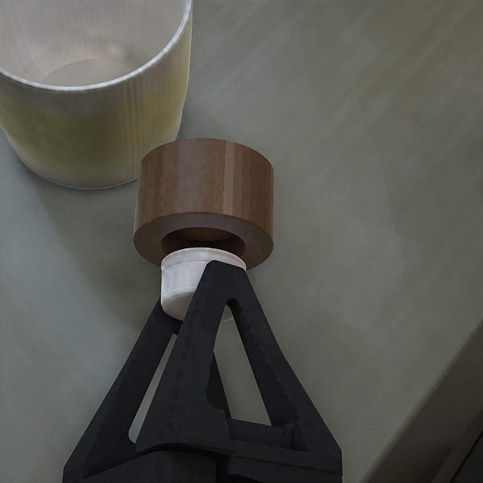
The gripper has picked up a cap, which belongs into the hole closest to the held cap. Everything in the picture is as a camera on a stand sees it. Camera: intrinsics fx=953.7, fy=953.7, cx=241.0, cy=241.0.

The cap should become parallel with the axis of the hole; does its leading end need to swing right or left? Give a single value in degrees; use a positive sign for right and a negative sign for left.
0
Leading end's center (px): (203, 265)
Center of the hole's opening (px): (203, 246)
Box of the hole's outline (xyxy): [160, 227, 246, 265]
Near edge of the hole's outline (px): (204, 227)
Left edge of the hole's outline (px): (160, 244)
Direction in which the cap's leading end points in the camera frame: [0.03, -0.89, 0.45]
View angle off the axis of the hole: 64°
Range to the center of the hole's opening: 35.8 cm
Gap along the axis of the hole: 8.0 mm
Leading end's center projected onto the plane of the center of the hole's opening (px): (204, 246)
